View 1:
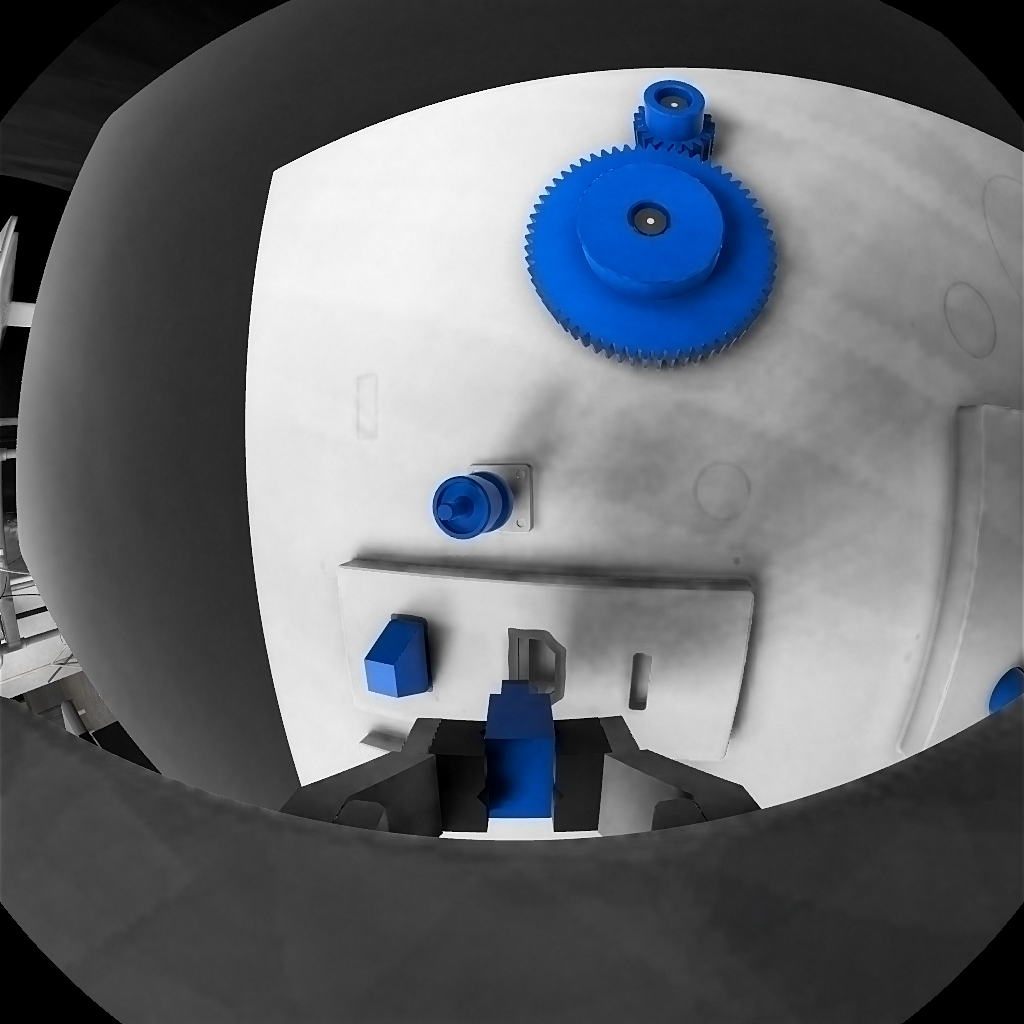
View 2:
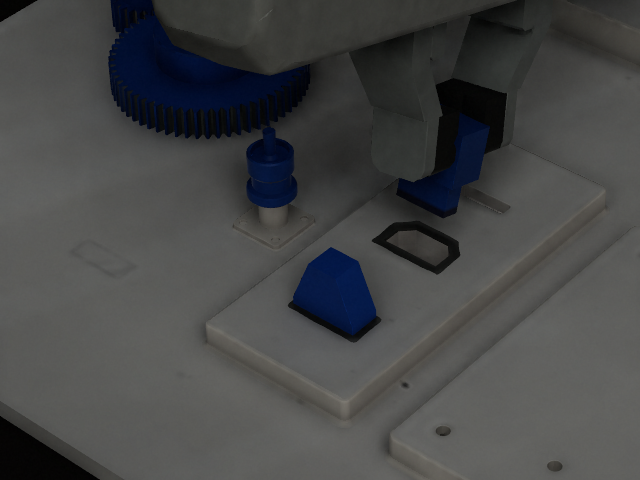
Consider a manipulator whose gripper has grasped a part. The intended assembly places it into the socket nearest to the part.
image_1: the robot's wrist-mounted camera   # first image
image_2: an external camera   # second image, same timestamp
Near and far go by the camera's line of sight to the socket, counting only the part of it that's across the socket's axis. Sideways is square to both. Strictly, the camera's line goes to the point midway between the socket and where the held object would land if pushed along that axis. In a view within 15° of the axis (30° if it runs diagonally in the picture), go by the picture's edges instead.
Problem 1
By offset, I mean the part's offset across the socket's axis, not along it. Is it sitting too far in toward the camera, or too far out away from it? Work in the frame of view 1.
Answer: Too far out away from it
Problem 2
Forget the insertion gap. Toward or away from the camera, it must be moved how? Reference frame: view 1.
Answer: Toward the camera
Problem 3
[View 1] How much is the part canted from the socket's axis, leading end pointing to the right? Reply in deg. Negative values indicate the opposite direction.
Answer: -15
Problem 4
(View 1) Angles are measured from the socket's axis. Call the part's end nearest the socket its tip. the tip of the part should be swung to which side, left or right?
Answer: right
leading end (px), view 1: (520, 709)
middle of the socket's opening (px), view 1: (536, 671)
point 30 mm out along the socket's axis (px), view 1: (500, 734)
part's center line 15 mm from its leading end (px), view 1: (520, 747)
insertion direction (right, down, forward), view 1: [0.29, -0.12, 0.95]
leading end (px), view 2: (428, 202)
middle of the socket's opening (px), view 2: (421, 244)
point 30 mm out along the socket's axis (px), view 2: (421, 158)
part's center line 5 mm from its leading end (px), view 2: (431, 186)
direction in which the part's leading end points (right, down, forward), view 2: [-0.16, 0.88, 0.45]
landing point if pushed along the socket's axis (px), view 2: (428, 247)
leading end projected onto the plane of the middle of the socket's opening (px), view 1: (536, 679)
